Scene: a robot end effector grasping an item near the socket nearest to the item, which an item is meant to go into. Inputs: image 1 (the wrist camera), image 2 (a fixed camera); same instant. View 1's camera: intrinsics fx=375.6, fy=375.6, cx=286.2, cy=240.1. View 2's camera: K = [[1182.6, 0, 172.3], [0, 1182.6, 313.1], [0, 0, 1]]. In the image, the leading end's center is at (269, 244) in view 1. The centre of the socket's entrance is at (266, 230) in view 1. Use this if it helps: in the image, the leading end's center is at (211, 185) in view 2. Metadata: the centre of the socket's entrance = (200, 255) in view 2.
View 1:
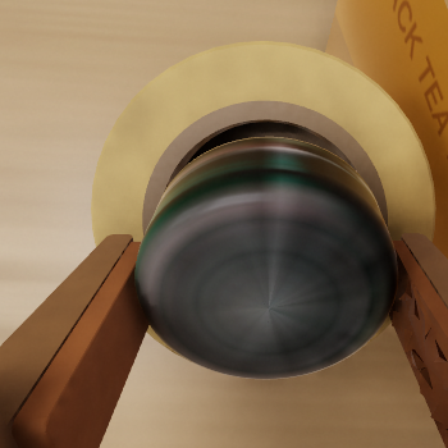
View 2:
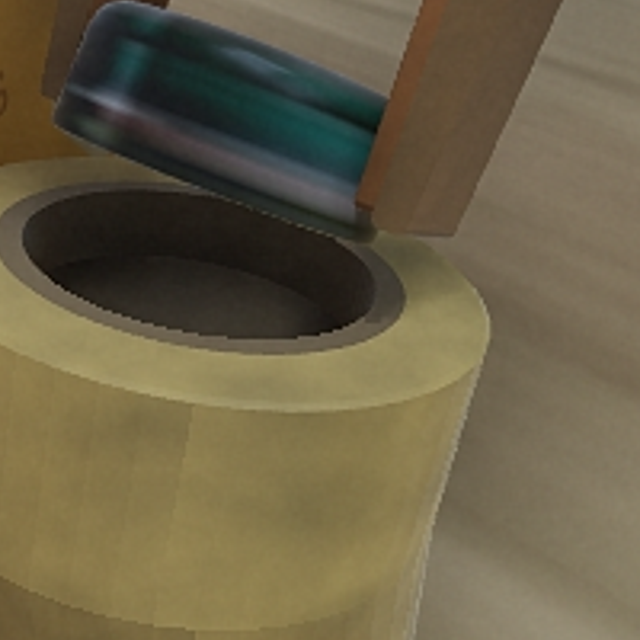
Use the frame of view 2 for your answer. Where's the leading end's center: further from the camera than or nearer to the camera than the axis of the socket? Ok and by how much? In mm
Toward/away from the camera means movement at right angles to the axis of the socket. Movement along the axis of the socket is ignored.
0.8 mm further
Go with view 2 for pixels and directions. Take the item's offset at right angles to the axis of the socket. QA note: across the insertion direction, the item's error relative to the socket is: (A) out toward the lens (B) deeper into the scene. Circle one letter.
B
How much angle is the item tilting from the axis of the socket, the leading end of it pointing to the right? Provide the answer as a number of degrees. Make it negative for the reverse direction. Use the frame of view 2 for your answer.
-11
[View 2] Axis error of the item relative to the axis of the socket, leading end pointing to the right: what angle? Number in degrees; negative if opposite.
-11
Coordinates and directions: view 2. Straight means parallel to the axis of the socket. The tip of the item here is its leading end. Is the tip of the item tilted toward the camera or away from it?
toward
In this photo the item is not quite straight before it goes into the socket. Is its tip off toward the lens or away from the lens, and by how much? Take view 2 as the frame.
Toward the lens, 17°
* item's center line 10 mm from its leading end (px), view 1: (269, 279)
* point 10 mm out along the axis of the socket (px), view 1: (266, 243)
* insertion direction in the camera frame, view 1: [-0.04, -0.26, 0.96]
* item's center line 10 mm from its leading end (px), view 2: (241, 106)
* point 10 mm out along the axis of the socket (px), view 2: (214, 178)
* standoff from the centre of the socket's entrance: 8.9 mm
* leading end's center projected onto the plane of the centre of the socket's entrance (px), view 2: (199, 252)
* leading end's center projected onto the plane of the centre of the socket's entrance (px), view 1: (269, 232)
